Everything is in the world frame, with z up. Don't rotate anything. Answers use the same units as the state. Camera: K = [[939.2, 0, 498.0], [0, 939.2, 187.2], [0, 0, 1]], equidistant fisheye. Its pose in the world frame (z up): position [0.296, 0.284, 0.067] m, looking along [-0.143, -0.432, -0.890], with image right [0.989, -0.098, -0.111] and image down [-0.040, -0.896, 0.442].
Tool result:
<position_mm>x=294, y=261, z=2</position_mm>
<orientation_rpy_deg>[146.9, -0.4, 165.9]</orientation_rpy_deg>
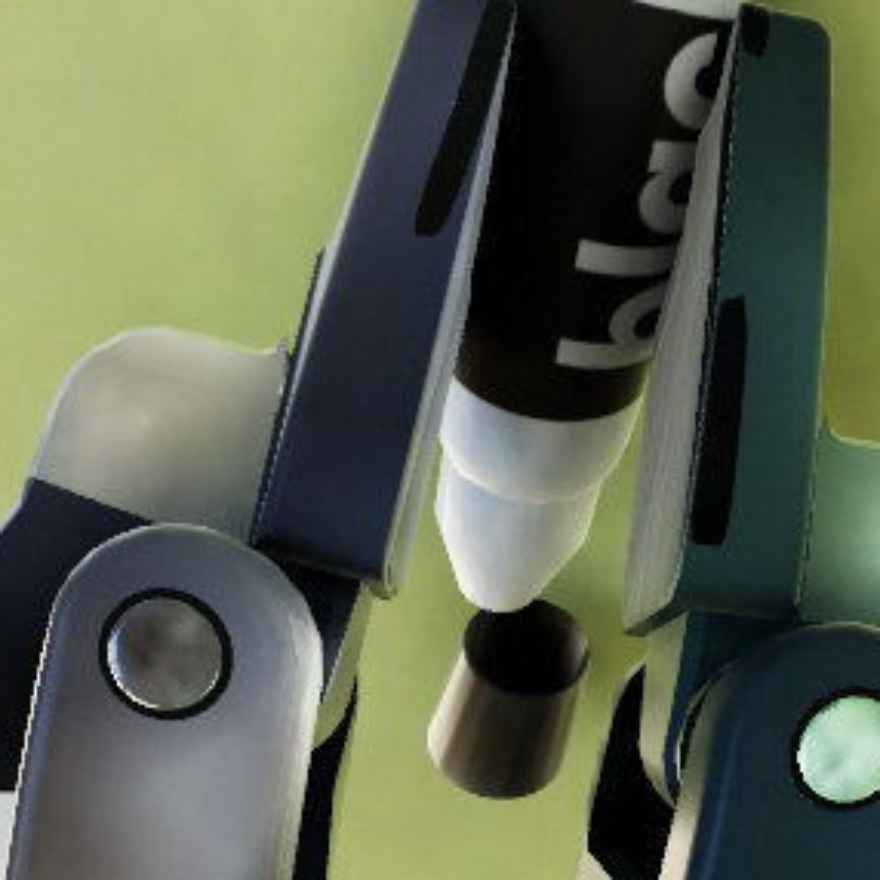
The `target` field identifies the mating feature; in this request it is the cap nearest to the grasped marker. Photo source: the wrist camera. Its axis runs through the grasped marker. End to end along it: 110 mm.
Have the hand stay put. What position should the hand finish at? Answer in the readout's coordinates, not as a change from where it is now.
x=294, y=261, z=2
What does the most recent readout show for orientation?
[146.9, -0.4, 165.9]
